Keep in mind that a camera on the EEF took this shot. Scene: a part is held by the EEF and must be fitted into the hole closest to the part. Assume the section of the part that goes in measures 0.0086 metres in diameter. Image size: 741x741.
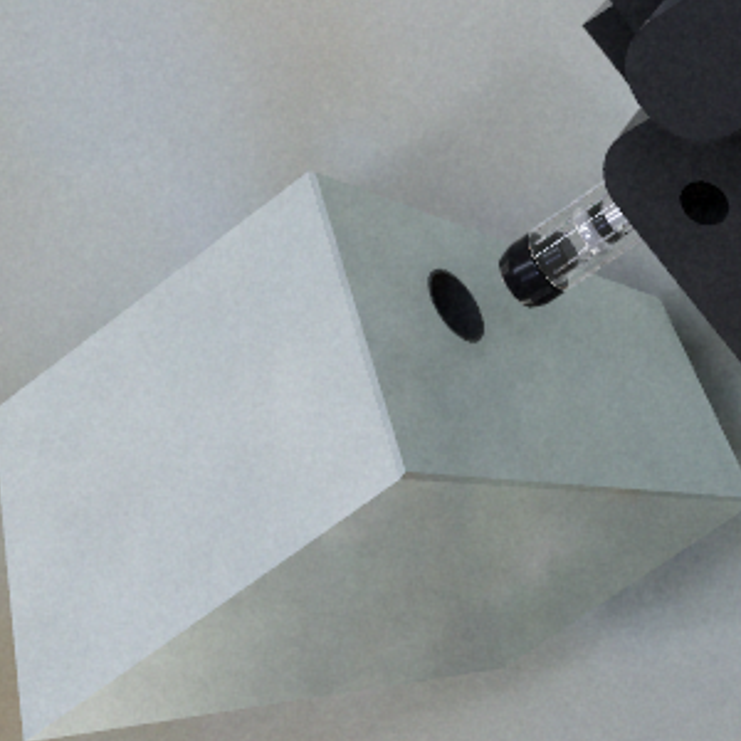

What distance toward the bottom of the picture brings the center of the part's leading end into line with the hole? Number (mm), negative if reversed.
-2.0
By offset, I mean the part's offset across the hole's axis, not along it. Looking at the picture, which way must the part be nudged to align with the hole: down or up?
Up
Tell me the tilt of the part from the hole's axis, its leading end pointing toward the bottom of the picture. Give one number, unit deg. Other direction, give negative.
-2
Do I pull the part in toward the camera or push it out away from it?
Pull it in toward the camera, 1.5 mm.
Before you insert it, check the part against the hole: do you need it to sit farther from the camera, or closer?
Closer
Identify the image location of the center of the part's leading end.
[516, 282]
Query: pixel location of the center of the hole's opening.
[456, 305]
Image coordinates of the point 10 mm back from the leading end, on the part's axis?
[581, 238]
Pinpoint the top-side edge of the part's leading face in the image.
[498, 254]
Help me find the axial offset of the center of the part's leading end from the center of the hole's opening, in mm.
7.3 mm
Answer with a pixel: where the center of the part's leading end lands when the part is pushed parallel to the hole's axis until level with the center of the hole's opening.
[470, 315]
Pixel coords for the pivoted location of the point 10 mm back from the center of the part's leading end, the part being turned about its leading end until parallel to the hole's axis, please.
[579, 237]
